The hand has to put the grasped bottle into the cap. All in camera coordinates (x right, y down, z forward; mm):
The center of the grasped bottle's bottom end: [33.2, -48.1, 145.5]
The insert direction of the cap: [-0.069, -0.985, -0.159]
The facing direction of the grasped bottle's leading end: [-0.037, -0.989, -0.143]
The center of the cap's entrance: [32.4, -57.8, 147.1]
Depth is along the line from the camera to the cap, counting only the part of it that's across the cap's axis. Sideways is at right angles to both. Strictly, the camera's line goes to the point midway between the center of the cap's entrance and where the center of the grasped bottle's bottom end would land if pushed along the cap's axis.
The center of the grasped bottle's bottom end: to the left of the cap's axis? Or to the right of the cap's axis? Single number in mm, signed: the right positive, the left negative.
1
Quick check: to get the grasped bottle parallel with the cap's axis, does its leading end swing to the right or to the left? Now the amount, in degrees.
2° left
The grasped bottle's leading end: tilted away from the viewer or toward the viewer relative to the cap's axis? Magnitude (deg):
1° away
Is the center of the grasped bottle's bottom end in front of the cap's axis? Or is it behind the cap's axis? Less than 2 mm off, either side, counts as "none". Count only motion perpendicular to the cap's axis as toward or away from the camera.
in front
